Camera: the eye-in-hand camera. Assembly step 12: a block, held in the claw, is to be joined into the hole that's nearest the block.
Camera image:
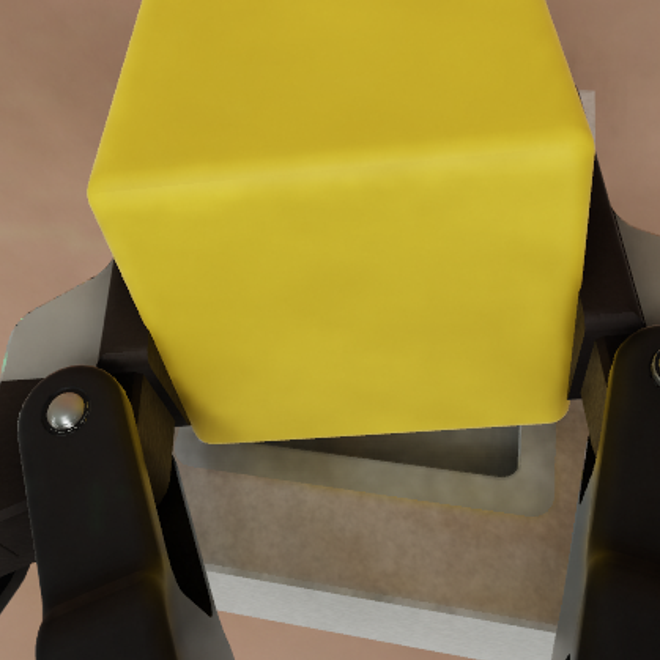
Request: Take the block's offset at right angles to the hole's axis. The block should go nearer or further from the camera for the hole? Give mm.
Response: Further, 8.8 mm.

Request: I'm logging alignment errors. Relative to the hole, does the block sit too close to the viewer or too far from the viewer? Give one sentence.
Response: It sits too close to the viewer.

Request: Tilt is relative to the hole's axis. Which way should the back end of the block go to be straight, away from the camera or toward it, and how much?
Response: Toward the camera, 8 degrees.

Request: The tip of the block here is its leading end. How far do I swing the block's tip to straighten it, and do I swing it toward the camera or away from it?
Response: 8°, away from the camera

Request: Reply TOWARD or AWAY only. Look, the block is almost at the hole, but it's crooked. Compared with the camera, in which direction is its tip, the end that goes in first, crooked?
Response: TOWARD

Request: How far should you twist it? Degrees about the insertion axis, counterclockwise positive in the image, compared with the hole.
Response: -11

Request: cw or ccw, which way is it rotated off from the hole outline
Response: ccw

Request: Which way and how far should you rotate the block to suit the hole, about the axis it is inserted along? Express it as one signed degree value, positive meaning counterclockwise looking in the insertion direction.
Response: -11°
